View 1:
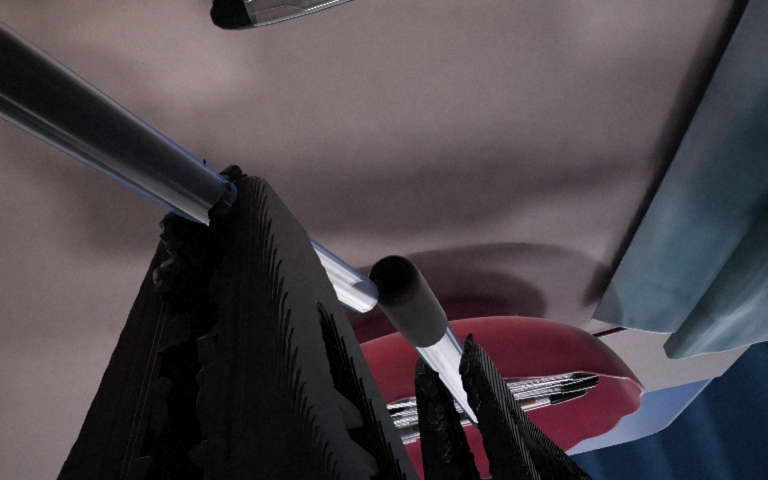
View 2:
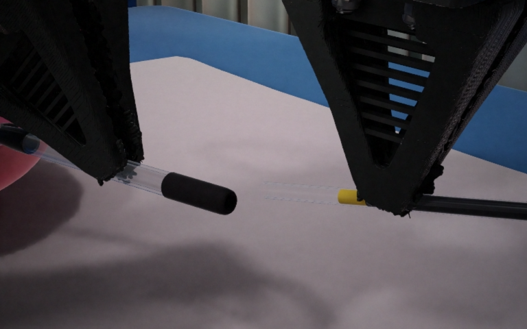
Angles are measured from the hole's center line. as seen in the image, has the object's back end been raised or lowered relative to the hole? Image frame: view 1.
it's been lowered.

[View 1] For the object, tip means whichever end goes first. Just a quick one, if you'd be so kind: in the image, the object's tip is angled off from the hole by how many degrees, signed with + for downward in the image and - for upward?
-11°

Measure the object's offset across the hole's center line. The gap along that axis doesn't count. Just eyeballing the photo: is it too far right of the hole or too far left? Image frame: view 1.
It's too far left.

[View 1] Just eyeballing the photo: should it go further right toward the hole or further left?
It should go further right.

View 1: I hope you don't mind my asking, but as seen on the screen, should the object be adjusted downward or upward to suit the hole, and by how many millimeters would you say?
Upward, 8 mm

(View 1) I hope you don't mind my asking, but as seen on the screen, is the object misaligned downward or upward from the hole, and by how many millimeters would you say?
Downward, 8 mm
